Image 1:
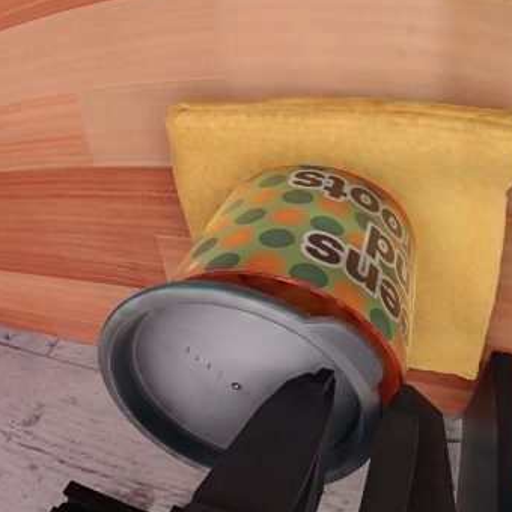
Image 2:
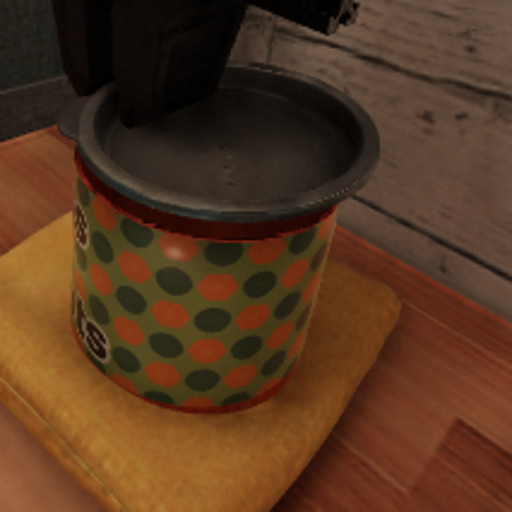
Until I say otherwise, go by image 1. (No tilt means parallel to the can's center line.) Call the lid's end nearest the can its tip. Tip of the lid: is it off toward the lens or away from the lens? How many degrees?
Away from the lens, 5°

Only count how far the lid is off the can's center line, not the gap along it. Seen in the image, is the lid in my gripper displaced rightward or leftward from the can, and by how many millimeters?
Leftward, 5.4 mm

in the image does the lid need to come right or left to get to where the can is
right
